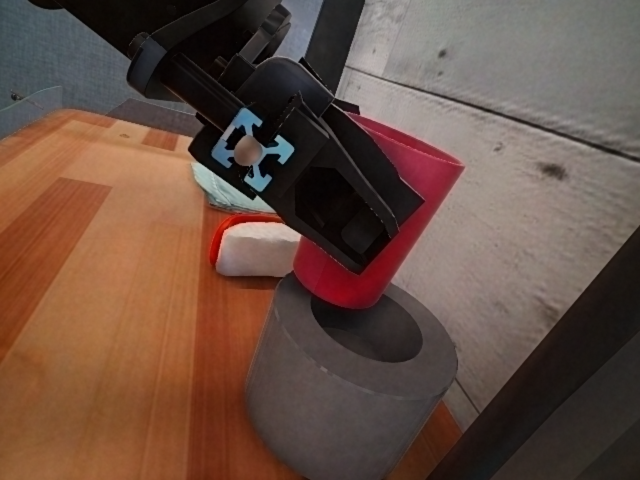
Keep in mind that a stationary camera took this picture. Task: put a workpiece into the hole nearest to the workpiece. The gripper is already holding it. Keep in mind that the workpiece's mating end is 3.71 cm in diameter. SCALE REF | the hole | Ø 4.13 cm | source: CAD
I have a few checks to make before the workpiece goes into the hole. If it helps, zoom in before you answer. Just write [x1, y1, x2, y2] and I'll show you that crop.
[150, 80, 530, 460]
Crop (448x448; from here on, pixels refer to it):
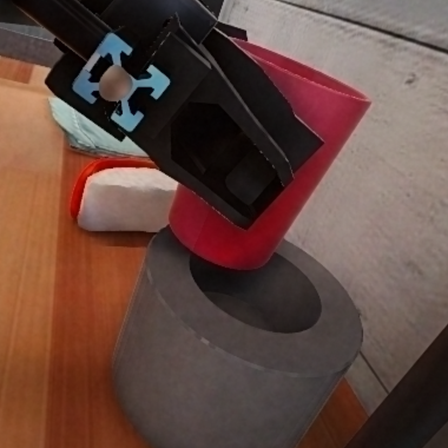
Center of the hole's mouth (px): (255, 279)
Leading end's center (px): (218, 235)
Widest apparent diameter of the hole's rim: 143 px
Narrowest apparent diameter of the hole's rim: 77 px
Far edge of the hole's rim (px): (265, 247)
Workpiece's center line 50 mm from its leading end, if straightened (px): (280, 81)
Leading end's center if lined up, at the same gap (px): (261, 267)
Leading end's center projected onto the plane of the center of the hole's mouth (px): (213, 247)
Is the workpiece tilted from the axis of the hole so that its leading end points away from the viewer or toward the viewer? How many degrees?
Toward, 1.1 degrees
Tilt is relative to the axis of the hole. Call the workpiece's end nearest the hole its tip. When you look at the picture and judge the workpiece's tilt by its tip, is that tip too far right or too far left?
The tip is too far left.
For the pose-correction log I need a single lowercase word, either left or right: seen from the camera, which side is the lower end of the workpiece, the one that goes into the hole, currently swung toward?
left
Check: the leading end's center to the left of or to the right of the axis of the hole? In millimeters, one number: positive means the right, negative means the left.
-15.5
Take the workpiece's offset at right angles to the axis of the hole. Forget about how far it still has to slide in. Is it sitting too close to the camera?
No
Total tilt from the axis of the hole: 3.1 degrees
